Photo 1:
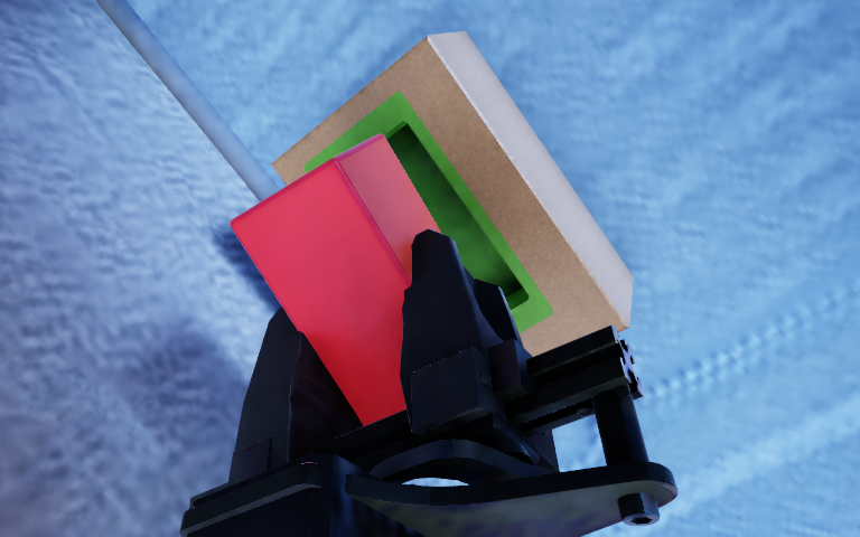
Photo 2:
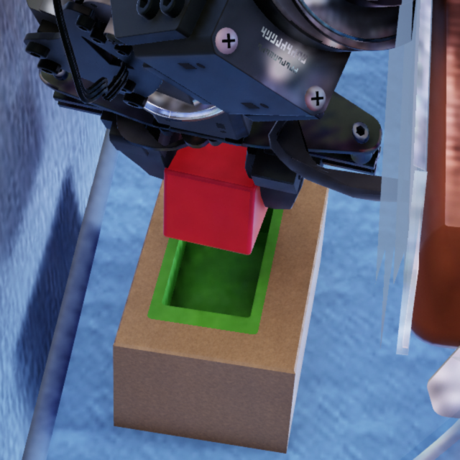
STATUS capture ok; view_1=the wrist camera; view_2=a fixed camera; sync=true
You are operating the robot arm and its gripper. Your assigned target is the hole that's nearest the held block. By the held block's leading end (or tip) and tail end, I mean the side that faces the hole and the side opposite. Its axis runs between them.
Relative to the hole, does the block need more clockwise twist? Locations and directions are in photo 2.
No.
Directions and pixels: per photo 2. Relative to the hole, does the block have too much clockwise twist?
Yes.
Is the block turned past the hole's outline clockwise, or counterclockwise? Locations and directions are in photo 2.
clockwise
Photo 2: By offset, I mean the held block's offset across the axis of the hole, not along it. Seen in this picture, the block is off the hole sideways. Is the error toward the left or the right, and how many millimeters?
Toward the right, 2.1 mm
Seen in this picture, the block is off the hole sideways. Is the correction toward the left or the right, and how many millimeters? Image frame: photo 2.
Toward the left, 2.1 mm
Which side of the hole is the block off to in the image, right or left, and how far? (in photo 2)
Right, 2.1 mm
